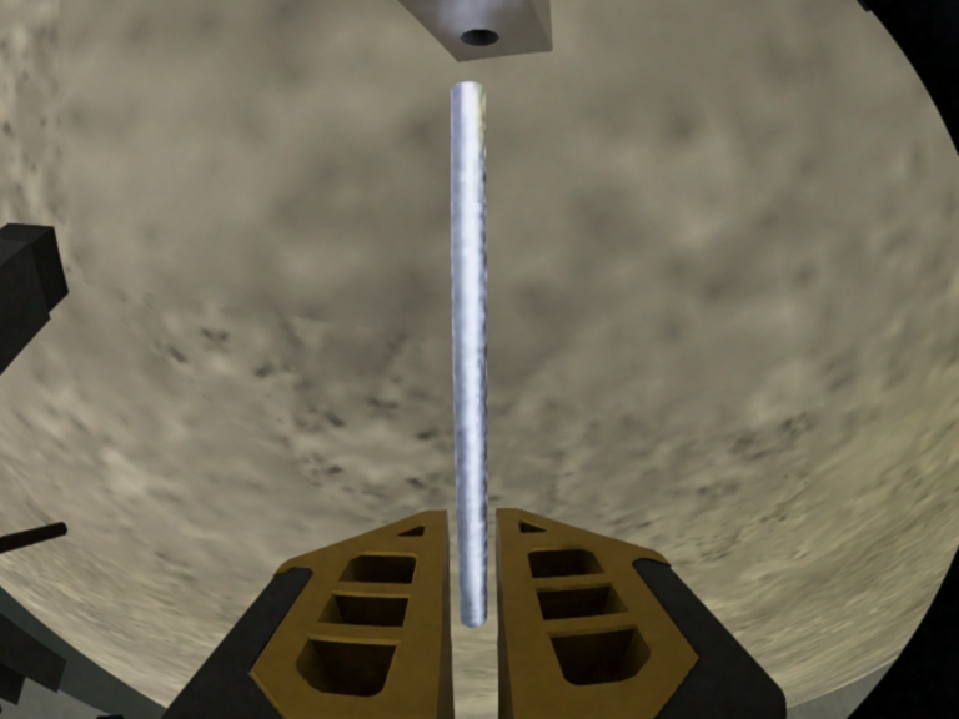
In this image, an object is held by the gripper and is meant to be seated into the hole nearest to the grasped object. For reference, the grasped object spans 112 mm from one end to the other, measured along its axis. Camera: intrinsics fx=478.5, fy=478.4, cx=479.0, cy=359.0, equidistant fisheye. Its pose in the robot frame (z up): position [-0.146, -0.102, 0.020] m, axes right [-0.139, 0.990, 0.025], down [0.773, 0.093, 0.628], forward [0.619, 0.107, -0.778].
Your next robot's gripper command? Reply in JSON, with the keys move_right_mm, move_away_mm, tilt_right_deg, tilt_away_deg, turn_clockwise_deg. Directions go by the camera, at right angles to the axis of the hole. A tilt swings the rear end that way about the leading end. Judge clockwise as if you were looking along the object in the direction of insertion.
{"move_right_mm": 2.2, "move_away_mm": -3.9, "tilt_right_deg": 0, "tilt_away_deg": -1, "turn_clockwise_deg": 0}

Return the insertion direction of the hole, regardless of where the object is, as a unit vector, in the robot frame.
[-0.87, -0.12, -0.47]

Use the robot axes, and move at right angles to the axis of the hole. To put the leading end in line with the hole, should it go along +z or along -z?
+z

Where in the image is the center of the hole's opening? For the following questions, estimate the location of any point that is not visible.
[479, 37]

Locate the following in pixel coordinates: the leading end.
[467, 86]

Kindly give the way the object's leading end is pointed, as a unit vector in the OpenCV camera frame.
[-0.01, -0.98, -0.20]

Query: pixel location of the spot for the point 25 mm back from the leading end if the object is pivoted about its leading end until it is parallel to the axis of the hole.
[469, 218]

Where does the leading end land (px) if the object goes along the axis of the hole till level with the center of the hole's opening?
[467, 47]
